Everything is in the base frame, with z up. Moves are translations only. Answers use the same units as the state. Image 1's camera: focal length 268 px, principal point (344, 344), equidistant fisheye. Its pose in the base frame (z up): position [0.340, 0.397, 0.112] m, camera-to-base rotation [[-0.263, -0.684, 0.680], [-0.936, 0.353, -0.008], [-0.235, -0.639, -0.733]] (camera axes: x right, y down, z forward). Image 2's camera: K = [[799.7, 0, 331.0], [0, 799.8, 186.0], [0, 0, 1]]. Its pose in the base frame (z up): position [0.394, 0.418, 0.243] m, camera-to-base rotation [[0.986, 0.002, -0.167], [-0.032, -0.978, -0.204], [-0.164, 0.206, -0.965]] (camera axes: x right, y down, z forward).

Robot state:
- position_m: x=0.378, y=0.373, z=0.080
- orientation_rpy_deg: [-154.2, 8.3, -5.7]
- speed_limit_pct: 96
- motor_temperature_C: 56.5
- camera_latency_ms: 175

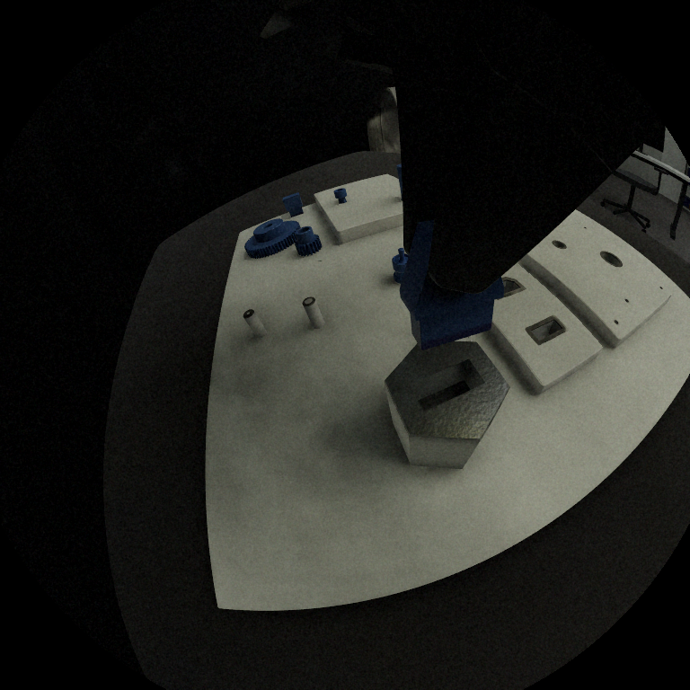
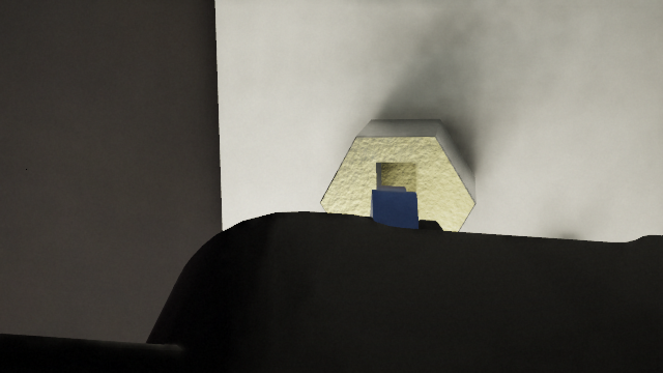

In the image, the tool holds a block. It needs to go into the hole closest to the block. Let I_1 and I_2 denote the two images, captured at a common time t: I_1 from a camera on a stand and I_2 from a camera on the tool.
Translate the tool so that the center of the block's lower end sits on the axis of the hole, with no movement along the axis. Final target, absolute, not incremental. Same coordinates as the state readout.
x=0.378, y=0.372, z=0.080
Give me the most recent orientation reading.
[-154.2, 8.3, -5.7]
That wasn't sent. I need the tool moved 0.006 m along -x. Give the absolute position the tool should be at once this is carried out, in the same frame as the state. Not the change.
x=0.372, y=0.373, z=0.080
